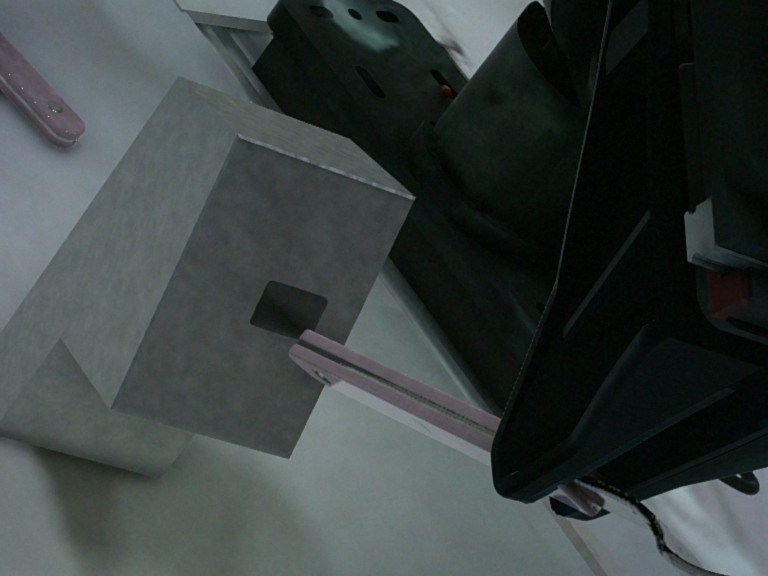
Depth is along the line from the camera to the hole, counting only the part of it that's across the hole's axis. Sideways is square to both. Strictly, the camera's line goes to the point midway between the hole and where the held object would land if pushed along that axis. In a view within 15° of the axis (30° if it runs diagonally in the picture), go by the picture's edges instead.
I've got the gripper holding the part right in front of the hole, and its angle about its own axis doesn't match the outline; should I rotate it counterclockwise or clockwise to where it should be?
Rotate it 21.3° counterclockwise.
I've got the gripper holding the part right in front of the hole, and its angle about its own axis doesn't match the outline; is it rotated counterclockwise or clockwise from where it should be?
It's rotated 21.3° clockwise from where it should be.
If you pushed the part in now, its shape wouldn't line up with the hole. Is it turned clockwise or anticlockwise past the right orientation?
It's turned clockwise past it.
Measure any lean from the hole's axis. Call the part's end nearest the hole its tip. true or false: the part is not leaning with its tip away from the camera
false
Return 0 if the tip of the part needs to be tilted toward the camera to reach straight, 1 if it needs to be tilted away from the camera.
0
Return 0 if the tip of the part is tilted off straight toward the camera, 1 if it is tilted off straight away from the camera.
1
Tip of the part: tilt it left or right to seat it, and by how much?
Right by 11.0°
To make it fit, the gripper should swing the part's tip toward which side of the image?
Right
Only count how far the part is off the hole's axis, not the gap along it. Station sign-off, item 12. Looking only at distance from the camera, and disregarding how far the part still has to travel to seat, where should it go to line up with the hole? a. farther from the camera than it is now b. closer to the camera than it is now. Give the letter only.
b
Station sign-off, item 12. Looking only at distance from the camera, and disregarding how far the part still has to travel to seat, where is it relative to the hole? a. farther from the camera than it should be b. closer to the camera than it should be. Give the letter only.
a
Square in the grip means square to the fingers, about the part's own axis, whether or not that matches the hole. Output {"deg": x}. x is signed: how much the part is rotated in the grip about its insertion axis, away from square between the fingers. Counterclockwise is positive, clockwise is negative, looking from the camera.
{"deg": -22.5}
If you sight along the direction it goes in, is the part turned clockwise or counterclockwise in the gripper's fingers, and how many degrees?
Clockwise, 22.5 degrees
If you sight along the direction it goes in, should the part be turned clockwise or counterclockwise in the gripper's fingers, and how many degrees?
Counterclockwise, 22.5 degrees
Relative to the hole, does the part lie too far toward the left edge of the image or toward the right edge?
It lies too far toward the left edge.
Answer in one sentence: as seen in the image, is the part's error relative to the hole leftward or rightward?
Its error is leftward.
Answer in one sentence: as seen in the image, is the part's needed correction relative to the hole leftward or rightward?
Its needed correction is rightward.
